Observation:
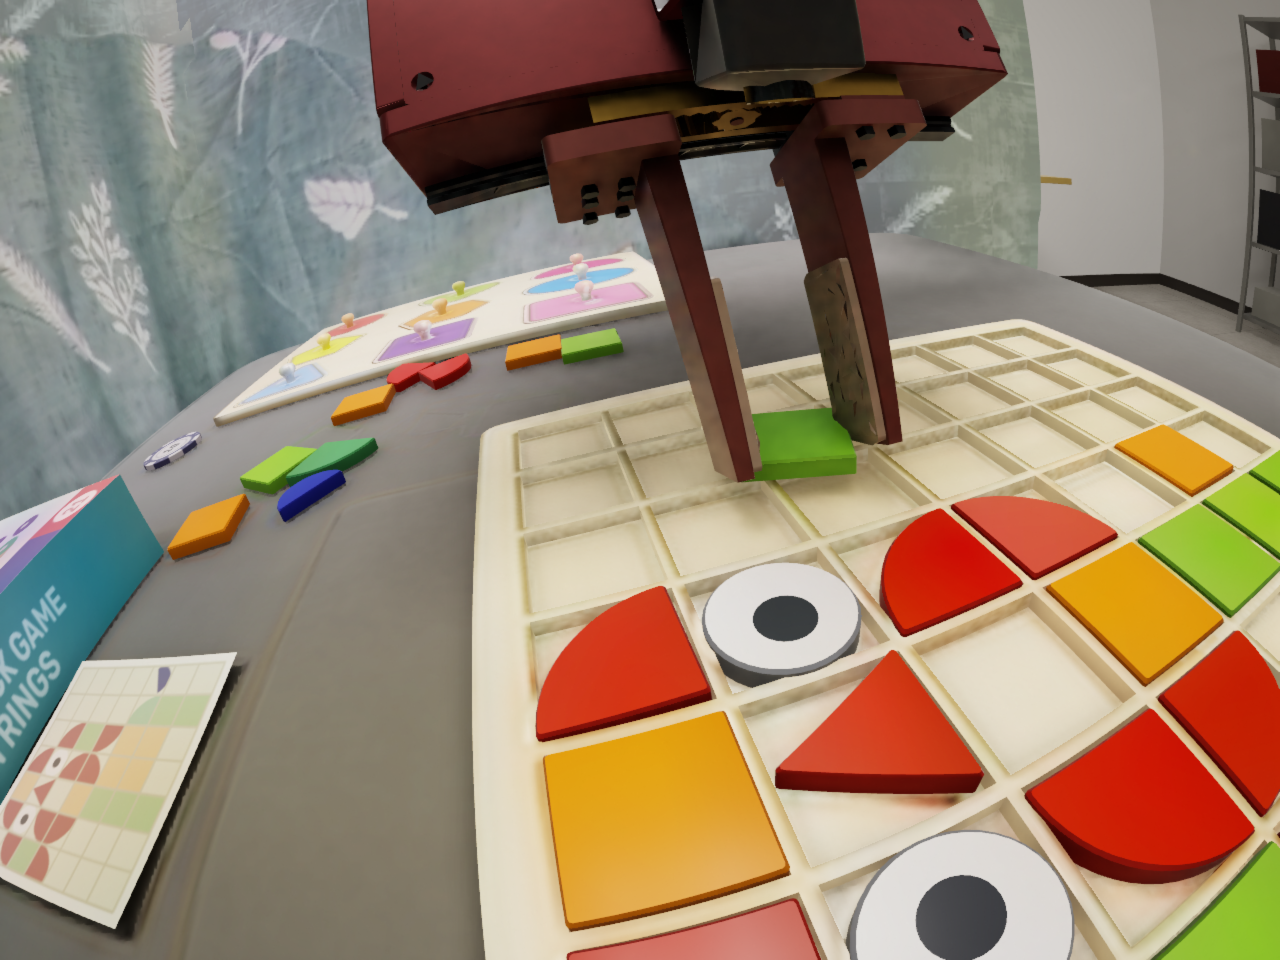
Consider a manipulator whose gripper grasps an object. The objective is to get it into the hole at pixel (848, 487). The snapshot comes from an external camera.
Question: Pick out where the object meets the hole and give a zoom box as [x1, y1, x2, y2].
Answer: [600, 350, 980, 730]
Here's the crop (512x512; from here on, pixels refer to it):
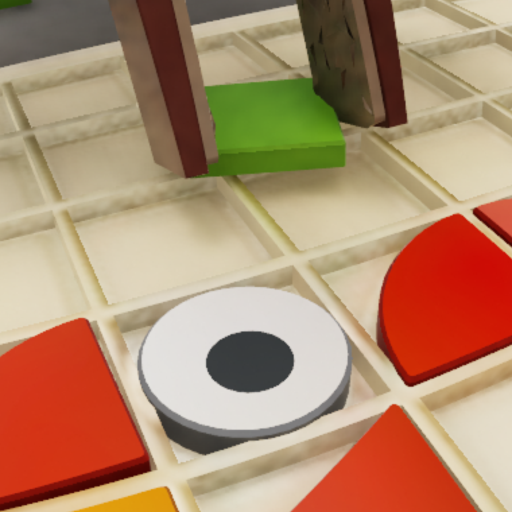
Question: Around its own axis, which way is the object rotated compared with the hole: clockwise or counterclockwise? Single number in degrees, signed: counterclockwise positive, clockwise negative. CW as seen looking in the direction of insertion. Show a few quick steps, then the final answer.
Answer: Across its bottom, its midline runs from [188, 141] to [335, 129]
Matched to the hole, that would run from [192, 153] to [326, 117]
So it's rolled about 21° clockwise
So: -21
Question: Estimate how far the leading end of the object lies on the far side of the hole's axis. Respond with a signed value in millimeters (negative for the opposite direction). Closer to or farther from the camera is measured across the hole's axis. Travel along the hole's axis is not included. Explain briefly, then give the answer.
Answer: Bottom at [261, 135], hole at [334, 184]
Gap along the axis ≈ 1.7 mm
Pushed straight in, it lands at [262, 143]
Its miss has a component of 41.7 px farther from the camera
Scale that way ≈ 3.02 px/mm
Offset = 41.7 / 3.02 = 13.8 mm
So: 13.8
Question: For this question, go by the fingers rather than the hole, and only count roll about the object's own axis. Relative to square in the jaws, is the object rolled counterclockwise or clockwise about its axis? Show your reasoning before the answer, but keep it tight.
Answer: Across its bottom, its midline runs from [188, 141] to [335, 129]
Square in the fingers, that would run from [191, 152] to [328, 119]
So it's rolled about 19° clockwise
So: clockwise
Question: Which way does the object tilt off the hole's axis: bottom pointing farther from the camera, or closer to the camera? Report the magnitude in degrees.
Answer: 0°
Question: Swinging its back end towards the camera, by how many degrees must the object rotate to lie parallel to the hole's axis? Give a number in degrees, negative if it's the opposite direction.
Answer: 0
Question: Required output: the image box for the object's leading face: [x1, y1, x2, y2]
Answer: [186, 97, 346, 178]
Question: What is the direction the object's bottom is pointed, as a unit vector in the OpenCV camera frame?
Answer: [0.18, 0.86, 0.48]
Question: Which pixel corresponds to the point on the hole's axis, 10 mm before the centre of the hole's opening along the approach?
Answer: [335, 129]
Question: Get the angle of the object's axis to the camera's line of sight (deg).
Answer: 62
